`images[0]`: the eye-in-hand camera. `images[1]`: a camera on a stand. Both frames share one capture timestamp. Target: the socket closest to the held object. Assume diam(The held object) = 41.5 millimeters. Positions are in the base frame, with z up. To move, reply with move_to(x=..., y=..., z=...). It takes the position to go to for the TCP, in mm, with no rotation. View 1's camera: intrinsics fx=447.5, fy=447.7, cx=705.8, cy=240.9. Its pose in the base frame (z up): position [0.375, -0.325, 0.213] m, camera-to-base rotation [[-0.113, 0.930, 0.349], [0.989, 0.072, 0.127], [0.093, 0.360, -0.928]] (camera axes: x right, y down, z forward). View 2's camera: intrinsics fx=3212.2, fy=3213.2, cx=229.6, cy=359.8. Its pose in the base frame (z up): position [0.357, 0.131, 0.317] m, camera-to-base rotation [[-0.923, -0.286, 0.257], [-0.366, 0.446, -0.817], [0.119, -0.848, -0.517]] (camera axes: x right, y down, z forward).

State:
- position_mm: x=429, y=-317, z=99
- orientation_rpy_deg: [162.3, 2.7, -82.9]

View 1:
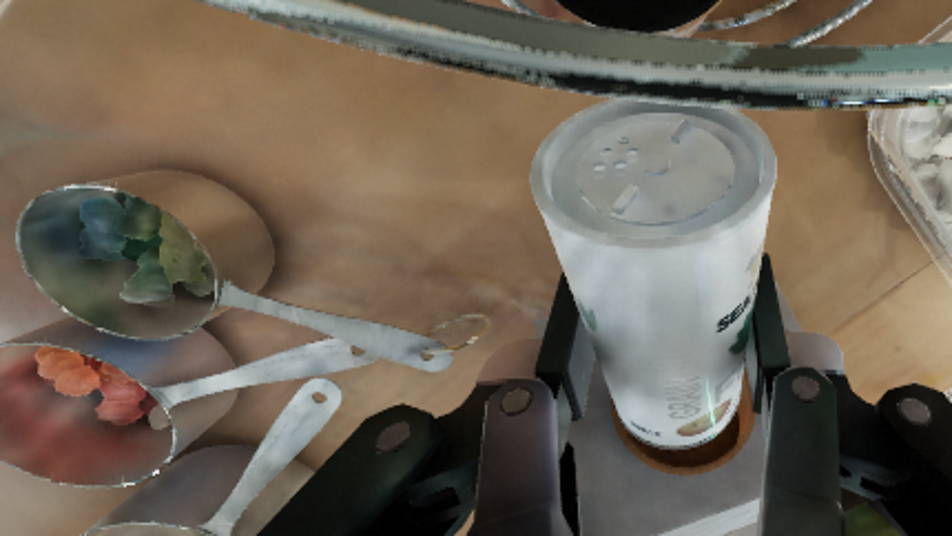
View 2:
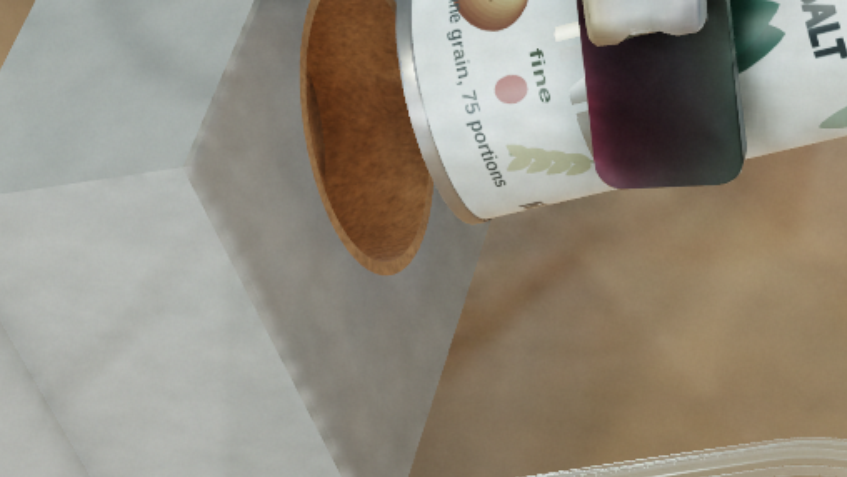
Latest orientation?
[162.3, 2.7, -82.9]
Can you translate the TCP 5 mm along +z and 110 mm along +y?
move_to(x=429, y=-207, z=104)
